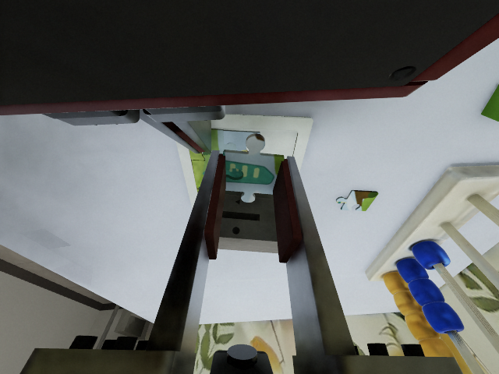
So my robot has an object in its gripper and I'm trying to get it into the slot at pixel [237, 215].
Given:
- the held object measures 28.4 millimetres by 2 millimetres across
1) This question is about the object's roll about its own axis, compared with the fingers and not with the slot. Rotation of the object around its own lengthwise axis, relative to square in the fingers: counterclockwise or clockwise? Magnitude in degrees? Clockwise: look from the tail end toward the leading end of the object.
Clockwise, 1 degree
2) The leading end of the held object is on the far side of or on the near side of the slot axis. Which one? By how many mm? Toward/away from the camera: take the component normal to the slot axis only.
Far side, 2.5 mm
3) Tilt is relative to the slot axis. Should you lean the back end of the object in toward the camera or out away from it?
toward
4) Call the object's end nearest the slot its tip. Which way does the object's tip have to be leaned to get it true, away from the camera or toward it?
Away
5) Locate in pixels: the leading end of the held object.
(247, 201)
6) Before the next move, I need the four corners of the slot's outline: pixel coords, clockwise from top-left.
(214, 210), (259, 214), (259, 220), (213, 216)
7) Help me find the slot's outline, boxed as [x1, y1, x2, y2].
[213, 210, 259, 220]
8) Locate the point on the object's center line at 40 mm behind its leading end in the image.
(254, 151)
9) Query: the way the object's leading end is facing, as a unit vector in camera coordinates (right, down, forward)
[-0.09, 0.63, 0.77]
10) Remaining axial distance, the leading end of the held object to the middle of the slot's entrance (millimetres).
18.3 mm
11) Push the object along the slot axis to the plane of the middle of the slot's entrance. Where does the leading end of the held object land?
(244, 213)
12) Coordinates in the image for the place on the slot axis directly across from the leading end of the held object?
(239, 203)
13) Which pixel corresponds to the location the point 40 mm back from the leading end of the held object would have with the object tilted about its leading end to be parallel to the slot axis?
(258, 158)
